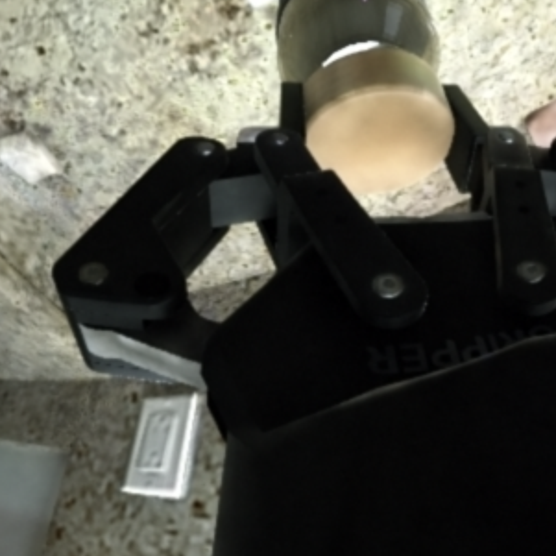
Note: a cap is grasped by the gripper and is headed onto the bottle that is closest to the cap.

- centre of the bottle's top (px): [368, 95]
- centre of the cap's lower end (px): [370, 104]
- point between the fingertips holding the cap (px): [367, 106]
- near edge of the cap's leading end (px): [356, 46]
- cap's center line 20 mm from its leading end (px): [377, 146]
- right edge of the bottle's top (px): [425, 81]
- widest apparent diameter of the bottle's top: 116 px
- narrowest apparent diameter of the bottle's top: 97 px
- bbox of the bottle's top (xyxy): [310, 43, 425, 141]
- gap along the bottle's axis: 4.9 mm
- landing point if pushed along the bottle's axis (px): [368, 96]
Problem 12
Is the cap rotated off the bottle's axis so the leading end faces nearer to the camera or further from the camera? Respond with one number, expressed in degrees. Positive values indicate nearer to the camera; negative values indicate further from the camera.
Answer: +9
